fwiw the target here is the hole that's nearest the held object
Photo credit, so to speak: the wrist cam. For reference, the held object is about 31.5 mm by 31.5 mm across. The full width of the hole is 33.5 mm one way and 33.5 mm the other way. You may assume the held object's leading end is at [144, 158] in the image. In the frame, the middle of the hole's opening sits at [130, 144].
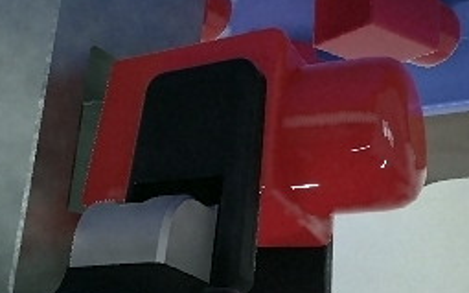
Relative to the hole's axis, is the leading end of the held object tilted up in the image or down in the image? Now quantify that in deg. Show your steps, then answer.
Leading end at [144, 158]
50 mm back along its center line: [376, 133]
If it were straight, that would be at [378, 155]
The difference has a component of 21.7 px up in the image
At about 5.76 px/mm, that's 21.7 / 5.76 = 3.8 mm
Its tail end leans asin(3.8 / 50) = 4° that way, so its leading end points down in the image
=> Down, 4 deg
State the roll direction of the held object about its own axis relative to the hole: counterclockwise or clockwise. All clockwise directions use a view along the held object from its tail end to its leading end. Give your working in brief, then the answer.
Across its leading end, its midline runs from [130, 229] to [156, 94]
Matched to the hole, that would run from [139, 232] to [148, 89]
So it's rolled about 10° clockwise
=> Clockwise
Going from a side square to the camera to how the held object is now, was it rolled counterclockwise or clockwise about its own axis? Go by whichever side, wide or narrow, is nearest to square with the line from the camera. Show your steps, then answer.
Across its leading end, its midline runs from [130, 229] to [156, 94]
Square to the camera, that would run from [151, 231] to [136, 86]
So it's rolled about 26° clockwise
=> Clockwise
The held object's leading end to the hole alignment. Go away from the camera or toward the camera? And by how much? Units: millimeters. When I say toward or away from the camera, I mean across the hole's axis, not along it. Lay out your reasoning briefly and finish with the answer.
Leading end at [144, 158], hole at [130, 144]
Gap along the axis ≈ 3.5 mm
Pushed straight in, it lands at [130, 158]
Its miss has a component of 0.2 px away from the camera
Scale that way ≈ 2.79 px/mm
Offset = 0.2 / 2.79 = 0.1 mm
=> Toward, 0.1 mm
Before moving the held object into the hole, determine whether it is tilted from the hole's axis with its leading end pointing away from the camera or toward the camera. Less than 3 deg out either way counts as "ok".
ok
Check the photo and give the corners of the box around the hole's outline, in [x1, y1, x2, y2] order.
[65, 43, 178, 229]
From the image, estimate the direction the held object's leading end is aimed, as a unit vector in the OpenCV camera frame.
[-0.87, 0.10, 0.48]
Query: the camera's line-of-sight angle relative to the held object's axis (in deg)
53 deg
